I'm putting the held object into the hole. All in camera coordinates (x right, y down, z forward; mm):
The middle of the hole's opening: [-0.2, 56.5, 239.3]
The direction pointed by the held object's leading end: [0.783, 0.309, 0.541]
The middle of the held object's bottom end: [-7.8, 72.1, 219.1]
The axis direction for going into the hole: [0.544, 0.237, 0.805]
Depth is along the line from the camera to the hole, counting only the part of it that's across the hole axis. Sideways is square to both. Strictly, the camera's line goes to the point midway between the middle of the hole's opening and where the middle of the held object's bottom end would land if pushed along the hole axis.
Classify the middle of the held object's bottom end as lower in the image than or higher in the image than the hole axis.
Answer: Lower
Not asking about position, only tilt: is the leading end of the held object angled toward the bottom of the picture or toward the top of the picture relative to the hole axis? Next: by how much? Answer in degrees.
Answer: 8° down
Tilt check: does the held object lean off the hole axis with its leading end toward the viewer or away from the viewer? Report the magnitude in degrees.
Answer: 19° toward
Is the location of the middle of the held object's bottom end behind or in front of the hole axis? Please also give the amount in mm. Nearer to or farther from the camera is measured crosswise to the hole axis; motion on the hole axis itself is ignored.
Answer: 2.3 mm in front
